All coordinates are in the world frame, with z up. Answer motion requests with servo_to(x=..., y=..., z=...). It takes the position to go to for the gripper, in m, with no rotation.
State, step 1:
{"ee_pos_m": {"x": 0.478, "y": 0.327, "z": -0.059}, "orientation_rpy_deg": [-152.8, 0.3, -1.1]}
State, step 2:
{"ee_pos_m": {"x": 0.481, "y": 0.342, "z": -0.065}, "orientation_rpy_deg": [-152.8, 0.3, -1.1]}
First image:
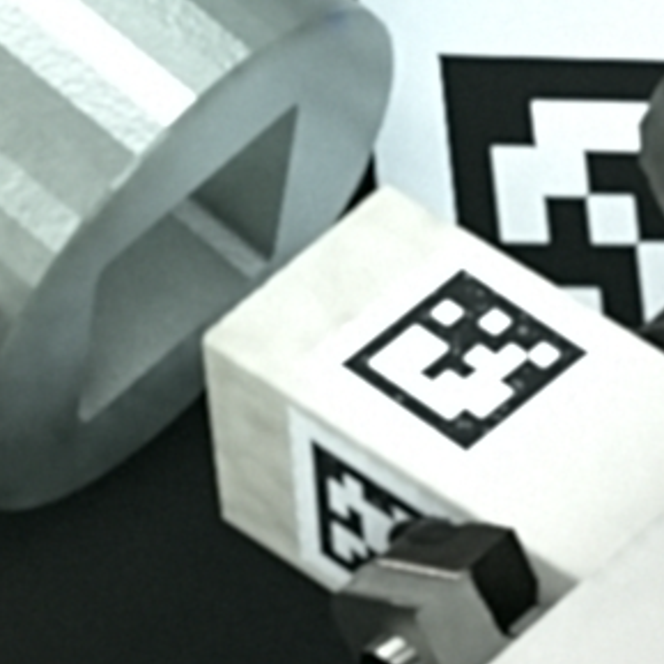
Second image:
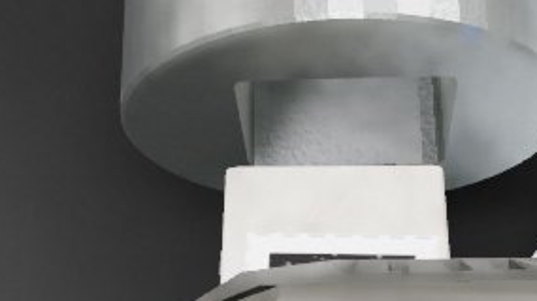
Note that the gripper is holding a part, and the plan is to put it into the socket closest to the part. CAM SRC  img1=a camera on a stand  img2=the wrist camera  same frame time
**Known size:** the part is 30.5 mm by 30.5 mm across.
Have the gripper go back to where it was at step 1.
servo_to(x=0.478, y=0.327, z=-0.059)
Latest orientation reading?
[-152.8, 0.3, -1.1]
